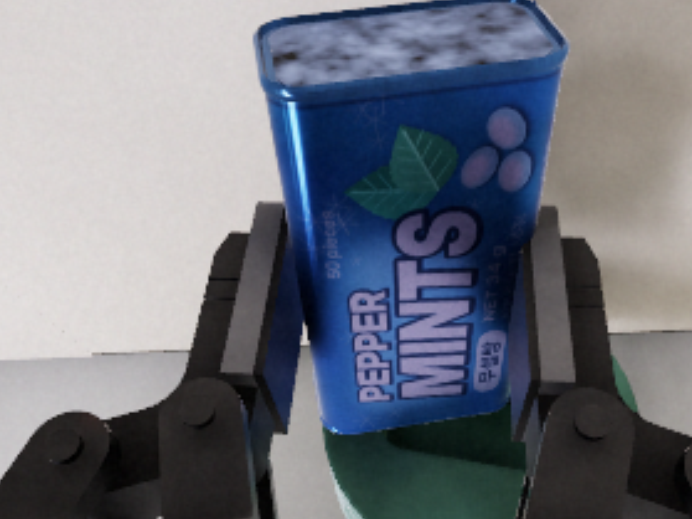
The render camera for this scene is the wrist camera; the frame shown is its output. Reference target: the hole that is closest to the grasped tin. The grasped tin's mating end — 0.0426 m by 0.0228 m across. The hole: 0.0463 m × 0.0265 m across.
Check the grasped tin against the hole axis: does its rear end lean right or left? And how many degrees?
Left, 1°
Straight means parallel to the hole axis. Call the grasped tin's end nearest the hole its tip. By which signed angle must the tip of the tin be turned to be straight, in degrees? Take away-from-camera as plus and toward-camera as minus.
+10°
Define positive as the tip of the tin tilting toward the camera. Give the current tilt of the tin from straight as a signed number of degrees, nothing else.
10
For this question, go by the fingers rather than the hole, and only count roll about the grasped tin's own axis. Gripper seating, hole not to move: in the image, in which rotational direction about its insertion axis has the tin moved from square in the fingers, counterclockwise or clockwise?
Counterclockwise
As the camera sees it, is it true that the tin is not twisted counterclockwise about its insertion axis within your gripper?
No
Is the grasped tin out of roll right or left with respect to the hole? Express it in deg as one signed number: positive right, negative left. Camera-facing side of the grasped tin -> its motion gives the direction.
+22
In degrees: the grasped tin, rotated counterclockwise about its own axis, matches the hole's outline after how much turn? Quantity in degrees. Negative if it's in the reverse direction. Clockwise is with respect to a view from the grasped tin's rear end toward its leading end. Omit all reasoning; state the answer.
-22
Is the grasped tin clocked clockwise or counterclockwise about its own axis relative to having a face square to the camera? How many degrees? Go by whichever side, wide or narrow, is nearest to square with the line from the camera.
Counterclockwise, 12°
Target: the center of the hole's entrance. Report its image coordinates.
(480, 411)
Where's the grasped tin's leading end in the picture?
(410, 384)
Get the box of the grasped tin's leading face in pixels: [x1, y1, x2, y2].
[313, 337, 508, 436]
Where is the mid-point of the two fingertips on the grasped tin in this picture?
(405, 258)
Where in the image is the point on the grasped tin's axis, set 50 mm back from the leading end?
(414, 198)
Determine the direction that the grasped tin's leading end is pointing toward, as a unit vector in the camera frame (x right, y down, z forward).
[0.01, 0.65, 0.76]
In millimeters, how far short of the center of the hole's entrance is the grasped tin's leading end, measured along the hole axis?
13 mm
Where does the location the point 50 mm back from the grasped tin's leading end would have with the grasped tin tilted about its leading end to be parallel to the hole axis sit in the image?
(411, 234)
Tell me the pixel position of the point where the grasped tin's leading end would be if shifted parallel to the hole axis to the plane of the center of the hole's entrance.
(410, 410)
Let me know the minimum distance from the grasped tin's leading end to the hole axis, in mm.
17 mm
